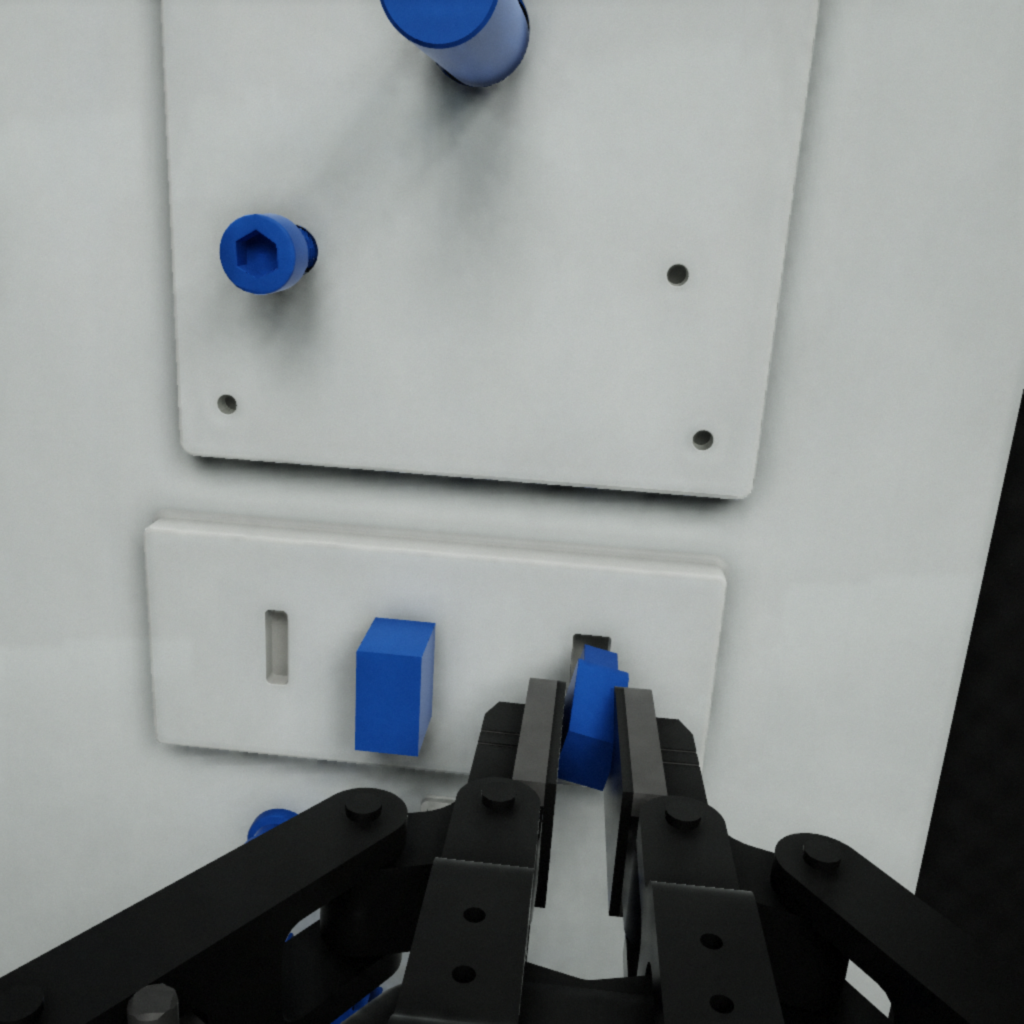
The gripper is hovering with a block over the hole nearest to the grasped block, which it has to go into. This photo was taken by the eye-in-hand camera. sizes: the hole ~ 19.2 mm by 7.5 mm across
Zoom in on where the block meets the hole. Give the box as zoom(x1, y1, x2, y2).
zoom(540, 600, 750, 810)
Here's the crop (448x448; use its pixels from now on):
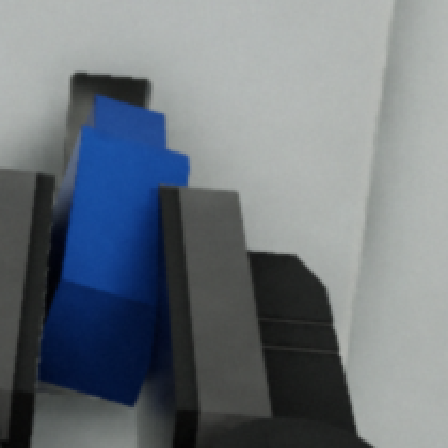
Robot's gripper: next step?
Twist the block 14 deg counterclockwise, as seen from its rear end. Then push it straight in.
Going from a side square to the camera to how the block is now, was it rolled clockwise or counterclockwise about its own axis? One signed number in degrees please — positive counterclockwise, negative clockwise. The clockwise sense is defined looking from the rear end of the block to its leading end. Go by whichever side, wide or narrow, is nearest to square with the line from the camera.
-16
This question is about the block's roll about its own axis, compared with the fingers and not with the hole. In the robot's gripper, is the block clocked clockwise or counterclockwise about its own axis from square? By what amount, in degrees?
Clockwise, 12 deg
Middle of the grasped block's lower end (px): (100,189)
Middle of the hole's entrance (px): (104,170)
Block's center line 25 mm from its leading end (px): (97,339)
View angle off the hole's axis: 27 deg
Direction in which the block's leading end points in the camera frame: [0.08, -0.32, 0.94]
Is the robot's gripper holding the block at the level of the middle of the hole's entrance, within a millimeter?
No
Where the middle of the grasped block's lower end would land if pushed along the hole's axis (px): (101,171)
